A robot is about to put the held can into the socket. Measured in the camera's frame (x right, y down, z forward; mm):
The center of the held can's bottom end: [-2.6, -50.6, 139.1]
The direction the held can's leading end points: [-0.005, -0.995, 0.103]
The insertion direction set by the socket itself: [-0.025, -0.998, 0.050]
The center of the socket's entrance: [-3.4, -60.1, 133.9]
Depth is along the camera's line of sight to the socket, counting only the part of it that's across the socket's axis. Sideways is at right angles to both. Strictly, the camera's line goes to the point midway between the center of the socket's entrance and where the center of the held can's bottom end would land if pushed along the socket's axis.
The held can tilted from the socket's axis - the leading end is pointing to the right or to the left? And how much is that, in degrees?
right, 1°
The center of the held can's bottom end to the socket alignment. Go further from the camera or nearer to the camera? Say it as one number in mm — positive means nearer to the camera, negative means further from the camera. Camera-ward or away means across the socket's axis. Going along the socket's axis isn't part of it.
6
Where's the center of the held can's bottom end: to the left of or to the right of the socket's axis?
right
